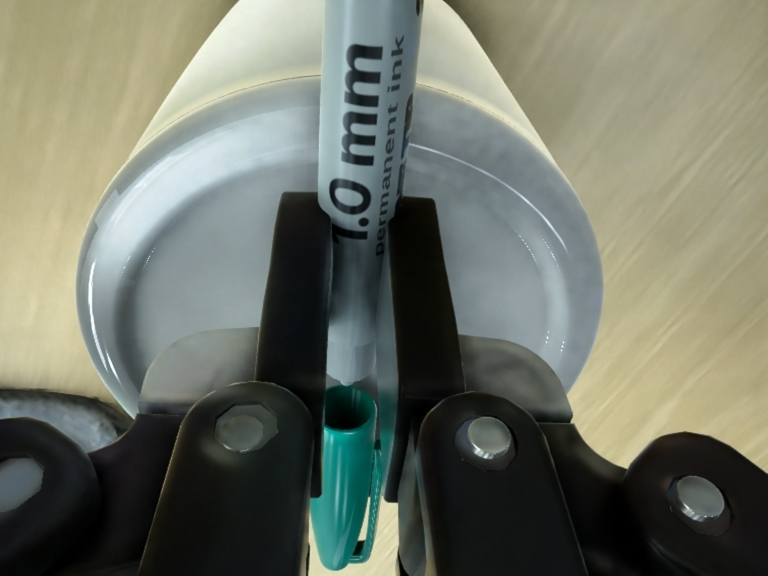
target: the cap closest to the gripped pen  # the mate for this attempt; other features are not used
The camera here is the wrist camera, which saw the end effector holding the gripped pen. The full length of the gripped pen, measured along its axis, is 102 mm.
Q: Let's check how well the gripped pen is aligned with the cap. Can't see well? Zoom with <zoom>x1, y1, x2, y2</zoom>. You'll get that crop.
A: <zoom>160, 150, 480, 470</zoom>
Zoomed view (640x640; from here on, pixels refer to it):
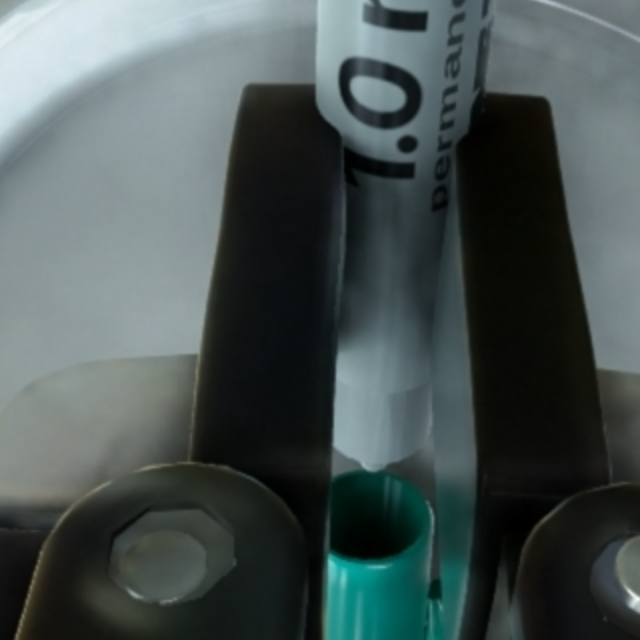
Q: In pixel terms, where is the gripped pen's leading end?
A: (374, 465)
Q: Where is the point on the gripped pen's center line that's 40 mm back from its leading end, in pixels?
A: (397, 123)
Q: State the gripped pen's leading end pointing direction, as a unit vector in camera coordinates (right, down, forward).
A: [-0.08, 0.69, 0.72]
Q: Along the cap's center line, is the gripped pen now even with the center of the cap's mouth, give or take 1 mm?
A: no
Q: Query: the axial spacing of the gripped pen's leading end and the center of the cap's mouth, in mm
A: 7 mm
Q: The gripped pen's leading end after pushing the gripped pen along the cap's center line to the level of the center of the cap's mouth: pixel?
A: (371, 518)
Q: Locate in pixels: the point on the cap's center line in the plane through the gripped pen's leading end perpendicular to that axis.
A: (370, 462)
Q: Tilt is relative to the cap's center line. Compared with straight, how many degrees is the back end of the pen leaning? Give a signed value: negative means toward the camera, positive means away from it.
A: -9°
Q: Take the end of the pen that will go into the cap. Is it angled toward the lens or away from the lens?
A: Away from the lens
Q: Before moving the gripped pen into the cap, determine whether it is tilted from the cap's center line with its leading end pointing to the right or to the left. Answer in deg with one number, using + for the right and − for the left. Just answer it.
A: 0
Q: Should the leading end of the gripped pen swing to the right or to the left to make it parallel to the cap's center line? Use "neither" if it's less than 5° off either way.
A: neither
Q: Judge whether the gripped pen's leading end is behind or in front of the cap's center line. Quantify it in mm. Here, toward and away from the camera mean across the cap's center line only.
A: 0 mm
